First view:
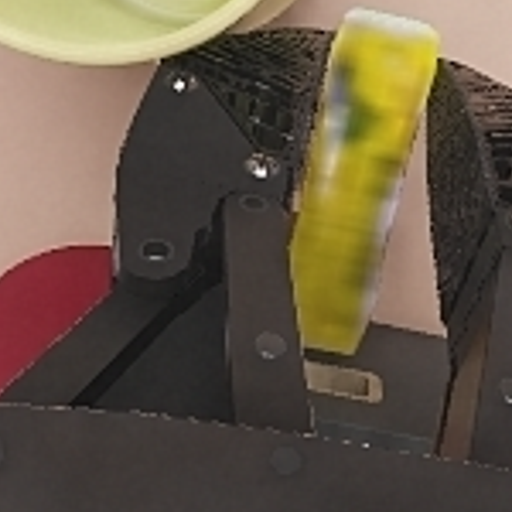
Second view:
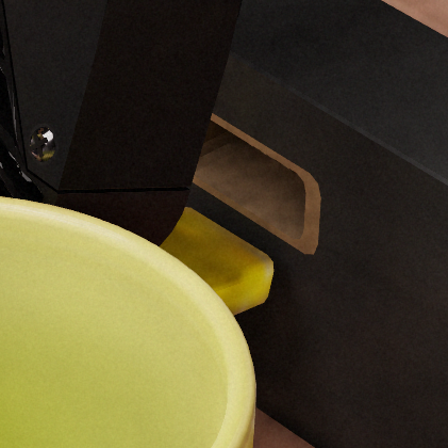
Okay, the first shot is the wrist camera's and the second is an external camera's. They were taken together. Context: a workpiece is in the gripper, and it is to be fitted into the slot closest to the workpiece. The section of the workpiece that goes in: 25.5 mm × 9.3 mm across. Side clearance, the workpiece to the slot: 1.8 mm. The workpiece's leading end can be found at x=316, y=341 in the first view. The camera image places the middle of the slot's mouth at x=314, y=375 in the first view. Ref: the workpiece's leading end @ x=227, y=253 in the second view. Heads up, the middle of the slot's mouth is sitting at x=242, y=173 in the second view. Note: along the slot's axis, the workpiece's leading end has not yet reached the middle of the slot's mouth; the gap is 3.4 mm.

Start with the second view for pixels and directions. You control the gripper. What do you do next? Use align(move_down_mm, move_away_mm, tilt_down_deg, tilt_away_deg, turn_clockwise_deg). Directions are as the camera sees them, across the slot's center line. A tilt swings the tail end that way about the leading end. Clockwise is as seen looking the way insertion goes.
align(-10.6, -9.3, 10, 11, 1)
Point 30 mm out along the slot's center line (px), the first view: x=340, y=269
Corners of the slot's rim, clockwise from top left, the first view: x=262, y=354, x=368, y=375, x=369, y=398, x=257, y=376
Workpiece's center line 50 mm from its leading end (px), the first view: x=353, y=185
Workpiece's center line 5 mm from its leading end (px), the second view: x=207, y=258
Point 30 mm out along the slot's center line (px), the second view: x=105, y=242
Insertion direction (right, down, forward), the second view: [0.74, -0.39, 0.54]
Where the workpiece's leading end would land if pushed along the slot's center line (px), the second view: x=242, y=245
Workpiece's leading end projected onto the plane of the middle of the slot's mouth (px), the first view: x=313, y=352
